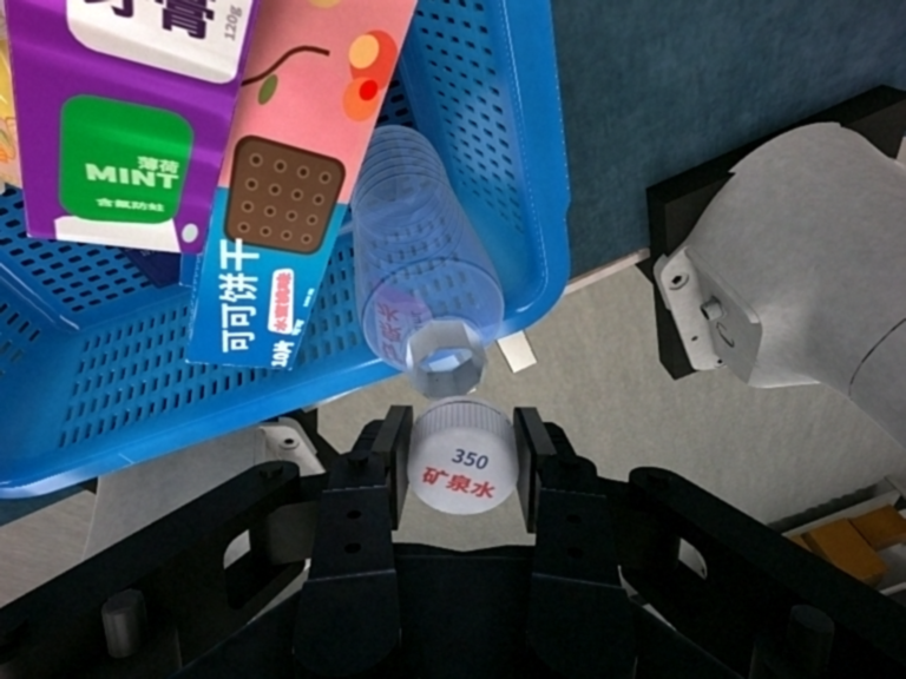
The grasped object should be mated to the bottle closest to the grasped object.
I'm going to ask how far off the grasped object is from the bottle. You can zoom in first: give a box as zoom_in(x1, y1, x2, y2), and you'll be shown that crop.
zoom_in(340, 290, 560, 510)
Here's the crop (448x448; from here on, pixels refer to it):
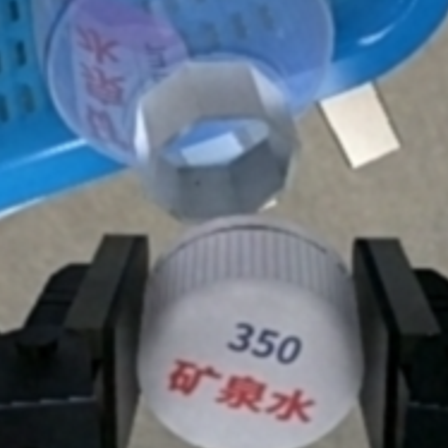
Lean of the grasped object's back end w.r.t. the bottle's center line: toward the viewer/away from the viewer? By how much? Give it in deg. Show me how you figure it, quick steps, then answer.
If it were straight, the grasped object would be seen about 55° from end-on
It's seen about 38° from end-on
Its back end leans 55 - 38 = 17° toward the viewer, so its leading end points away from the viewer
So: Toward, 17°
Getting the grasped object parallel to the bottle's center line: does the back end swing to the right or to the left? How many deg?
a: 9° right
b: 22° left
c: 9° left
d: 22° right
a
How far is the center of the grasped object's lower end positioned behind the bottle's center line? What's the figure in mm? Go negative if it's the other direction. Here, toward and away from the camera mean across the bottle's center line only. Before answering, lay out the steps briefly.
Leading end at (249, 301), bottle at (223, 171)
Gap along the axis ≈ 20.7 mm
Pushed straight on, it lands at (223, 205)
Its miss has a component of 33.1 px away from the viewer
Scale that way ≈ 3.97 px/mm
Offset = 33.1 / 3.97 = 8.3 mm
So: 8.3
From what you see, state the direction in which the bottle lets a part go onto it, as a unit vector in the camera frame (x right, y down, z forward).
[-0.20, -0.65, 0.73]
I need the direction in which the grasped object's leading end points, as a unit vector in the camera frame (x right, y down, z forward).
[0.01, -0.45, 0.89]
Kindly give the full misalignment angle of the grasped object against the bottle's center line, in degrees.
20°
